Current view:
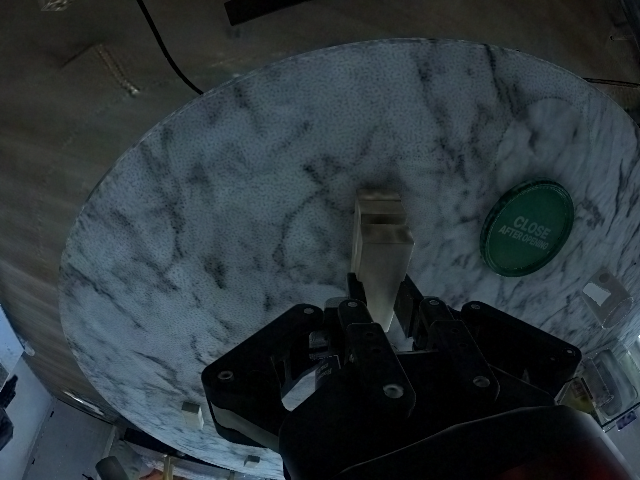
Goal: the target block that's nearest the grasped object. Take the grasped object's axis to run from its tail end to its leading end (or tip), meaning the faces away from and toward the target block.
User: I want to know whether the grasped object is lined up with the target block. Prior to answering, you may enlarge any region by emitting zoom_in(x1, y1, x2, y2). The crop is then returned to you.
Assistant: zoom_in(280, 170, 450, 340)
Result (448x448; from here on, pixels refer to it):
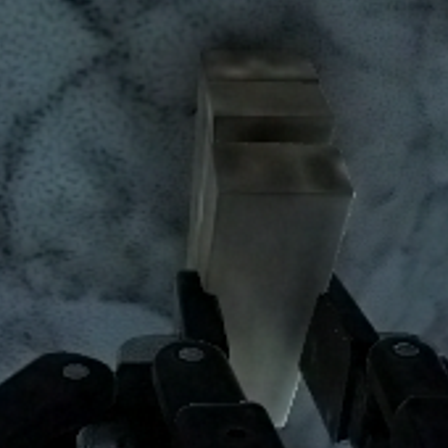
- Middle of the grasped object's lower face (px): (250, 279)
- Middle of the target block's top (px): (256, 262)
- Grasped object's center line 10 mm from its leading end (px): (255, 314)
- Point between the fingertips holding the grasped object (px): (250, 310)
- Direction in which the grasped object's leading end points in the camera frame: [0.01, -0.64, 0.77]
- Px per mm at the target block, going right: 4.5
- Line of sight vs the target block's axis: 41°
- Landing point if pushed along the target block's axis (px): (247, 264)

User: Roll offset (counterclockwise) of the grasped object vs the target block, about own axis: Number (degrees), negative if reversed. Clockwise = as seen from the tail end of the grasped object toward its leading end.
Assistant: -1

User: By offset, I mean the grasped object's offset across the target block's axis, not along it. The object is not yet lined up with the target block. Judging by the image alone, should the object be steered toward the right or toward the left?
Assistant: Toward the right

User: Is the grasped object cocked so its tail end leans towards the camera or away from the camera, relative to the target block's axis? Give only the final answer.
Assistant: Away

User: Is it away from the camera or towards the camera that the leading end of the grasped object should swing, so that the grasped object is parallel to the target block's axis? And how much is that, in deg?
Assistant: 5° away

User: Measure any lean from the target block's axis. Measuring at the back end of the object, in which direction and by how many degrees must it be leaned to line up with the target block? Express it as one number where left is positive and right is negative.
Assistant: -2°

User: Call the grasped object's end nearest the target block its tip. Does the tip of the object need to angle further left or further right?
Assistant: Further left
